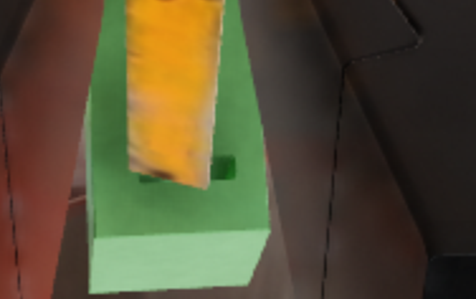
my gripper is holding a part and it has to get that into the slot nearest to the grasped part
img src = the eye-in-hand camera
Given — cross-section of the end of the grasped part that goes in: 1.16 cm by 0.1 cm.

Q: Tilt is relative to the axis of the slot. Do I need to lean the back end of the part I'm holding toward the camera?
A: Yes.
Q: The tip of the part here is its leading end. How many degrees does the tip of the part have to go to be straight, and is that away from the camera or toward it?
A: 4°, away from the camera
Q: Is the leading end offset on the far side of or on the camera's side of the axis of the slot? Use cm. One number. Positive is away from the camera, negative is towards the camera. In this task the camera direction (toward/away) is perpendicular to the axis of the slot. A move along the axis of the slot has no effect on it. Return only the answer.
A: -0.35
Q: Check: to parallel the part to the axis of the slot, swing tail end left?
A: No
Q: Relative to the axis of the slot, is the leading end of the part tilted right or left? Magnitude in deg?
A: 4° right
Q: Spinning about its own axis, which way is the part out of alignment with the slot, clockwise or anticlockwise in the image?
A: It's out clockwise.
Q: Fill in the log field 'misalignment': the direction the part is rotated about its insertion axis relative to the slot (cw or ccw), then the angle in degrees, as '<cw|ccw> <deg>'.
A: cw 19
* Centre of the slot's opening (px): x=187, y=169
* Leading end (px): x=168, y=177
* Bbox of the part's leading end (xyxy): [128, 164, 208, 190]
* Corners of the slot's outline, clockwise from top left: x=137, y=159, x=235, y=155, x=236, y=179, x=138, y=183
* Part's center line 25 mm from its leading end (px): x=169, y=107
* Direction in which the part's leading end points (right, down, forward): [-0.06, 0.52, 0.85]
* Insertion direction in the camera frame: [-0.12, 0.45, 0.88]
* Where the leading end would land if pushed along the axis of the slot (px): x=166, y=189
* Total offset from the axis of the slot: 0.42 cm
